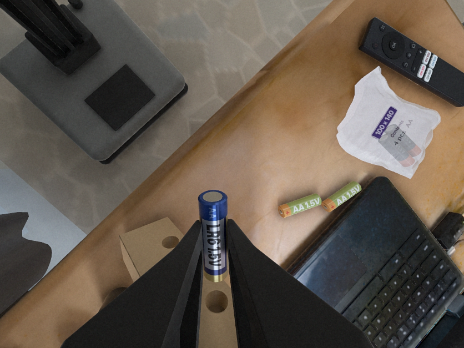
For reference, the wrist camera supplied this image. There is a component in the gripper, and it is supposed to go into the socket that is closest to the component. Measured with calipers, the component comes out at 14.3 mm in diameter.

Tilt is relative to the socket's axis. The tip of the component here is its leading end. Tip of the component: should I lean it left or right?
Left.

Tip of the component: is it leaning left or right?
Right.

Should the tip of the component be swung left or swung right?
It should be swung left.

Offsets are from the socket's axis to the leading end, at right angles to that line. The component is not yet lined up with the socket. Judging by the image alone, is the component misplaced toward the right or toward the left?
Toward the left

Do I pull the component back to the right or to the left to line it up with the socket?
right

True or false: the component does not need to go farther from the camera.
False
